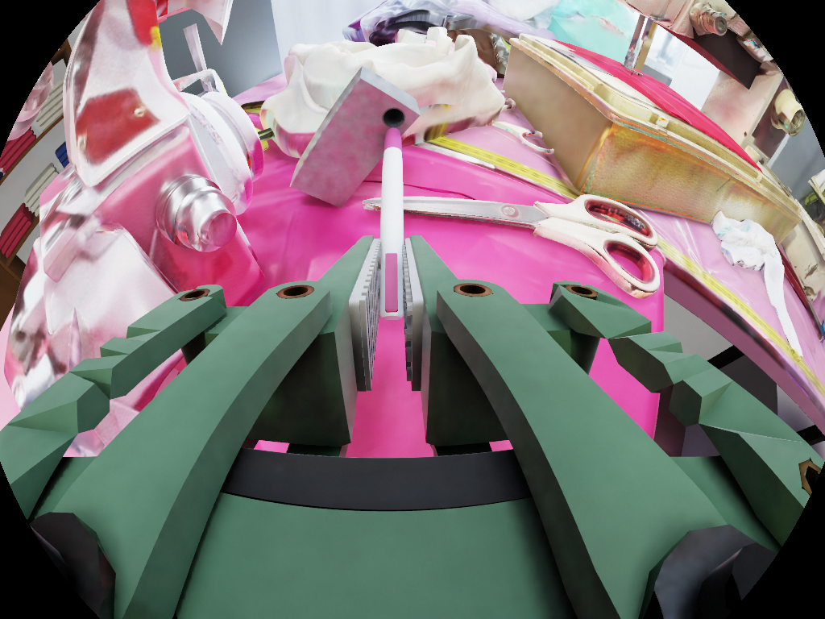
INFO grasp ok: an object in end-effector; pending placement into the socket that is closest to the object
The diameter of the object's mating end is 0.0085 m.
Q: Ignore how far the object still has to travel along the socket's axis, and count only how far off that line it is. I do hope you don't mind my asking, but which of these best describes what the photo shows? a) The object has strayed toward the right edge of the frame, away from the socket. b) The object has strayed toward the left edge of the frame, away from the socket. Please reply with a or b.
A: b
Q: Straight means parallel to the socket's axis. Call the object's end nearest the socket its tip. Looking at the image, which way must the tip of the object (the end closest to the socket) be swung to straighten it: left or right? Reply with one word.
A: left
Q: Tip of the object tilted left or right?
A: Right
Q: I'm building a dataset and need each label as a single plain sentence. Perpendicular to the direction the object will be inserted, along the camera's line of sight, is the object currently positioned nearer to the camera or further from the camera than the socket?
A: It is positioned further from the camera.
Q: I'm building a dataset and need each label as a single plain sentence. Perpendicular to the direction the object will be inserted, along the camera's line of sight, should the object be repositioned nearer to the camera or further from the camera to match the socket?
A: It should be repositioned nearer to the camera.
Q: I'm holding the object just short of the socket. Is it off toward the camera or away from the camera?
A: It's off away from the camera.
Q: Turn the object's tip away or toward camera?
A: away
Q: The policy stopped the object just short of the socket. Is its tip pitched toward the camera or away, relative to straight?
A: Its tip is pitched toward the camera.
